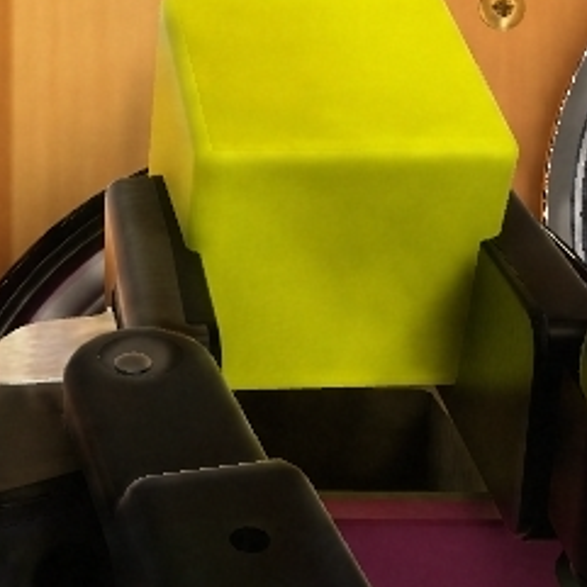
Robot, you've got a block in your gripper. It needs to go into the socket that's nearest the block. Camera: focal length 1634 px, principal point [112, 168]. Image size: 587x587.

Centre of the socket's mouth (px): [318, 434]
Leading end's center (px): [296, 297]
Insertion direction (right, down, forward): [-0.02, 0.98, 0.19]
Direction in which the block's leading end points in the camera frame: [-0.05, 0.81, 0.58]
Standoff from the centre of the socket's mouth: 17.4 mm
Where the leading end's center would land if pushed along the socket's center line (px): [289, 454]
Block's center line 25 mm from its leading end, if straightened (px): [307, 59]
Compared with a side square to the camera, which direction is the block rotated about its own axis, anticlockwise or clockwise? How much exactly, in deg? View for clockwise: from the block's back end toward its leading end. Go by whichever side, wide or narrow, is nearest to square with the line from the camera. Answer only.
Anticlockwise, 16°
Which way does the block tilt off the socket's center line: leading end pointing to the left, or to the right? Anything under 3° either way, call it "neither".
Left
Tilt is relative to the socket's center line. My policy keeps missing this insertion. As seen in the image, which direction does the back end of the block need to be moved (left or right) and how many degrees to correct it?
Left, 5 degrees
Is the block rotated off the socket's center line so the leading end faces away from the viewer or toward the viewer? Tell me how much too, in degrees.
Away, 24°
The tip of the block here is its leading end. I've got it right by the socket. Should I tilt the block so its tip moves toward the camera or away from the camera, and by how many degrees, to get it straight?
Tip toward the camera, 24°
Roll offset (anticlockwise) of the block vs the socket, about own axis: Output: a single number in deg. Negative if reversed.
4
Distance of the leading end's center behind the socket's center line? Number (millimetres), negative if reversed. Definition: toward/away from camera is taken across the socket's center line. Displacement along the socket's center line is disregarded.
-6.8
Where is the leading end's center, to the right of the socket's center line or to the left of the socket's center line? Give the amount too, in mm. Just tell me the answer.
Left, 3.1 mm
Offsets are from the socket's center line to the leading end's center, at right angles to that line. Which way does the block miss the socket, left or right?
left
